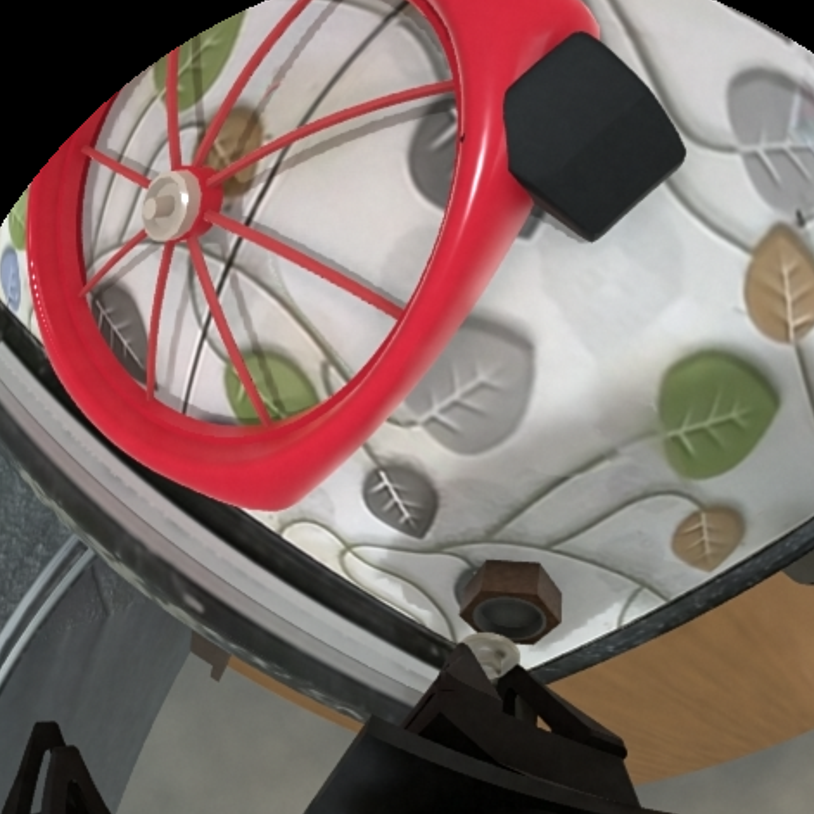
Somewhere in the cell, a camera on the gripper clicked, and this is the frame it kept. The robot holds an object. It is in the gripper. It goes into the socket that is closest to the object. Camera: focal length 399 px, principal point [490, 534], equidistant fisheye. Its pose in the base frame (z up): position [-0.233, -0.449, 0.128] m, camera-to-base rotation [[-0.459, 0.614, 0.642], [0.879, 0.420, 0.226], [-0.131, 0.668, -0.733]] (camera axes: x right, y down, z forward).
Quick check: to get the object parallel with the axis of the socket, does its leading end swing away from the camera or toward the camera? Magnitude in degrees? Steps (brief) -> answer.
If it were straight, the object would be seen about 60° from end-on
It's seen about 50° from end-on
Its rear end leans 60 - 50 = 10° toward the camera, so its leading end points away from the camera
So: toward, 10°

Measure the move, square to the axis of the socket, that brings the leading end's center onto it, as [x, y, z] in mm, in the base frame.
[-14.2, 1.6, 0.0]

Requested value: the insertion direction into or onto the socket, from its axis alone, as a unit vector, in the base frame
[0.00, 0.00, -1.00]

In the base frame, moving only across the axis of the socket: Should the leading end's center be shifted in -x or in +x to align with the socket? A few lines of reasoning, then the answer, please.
Move right ≈ 7.3 mm, along [-0.41, 0.91, 0.00]
Move away from the camera ≈ -12.3 mm, along [0.91, 0.41, 0.00]
x: 7.3 × -0.41 + -12.3 × 0.91 = -14.2 mm
So: -x

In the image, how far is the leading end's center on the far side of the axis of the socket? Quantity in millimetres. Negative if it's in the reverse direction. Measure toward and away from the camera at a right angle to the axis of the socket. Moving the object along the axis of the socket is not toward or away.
12.3

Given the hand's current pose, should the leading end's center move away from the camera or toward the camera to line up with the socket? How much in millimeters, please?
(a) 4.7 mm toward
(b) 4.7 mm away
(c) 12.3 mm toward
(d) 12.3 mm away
c

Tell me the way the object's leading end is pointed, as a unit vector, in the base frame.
[0.14, 0.08, -0.99]
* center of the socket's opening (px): [509, 620]
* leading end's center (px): [489, 652]
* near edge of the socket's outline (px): [512, 600]
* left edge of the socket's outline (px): [476, 615]
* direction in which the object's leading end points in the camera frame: [0.14, -0.54, 0.83]
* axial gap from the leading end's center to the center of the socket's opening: 11.8 mm
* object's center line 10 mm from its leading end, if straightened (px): [486, 670]
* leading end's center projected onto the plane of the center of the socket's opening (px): [492, 632]
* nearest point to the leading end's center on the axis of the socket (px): [506, 641]
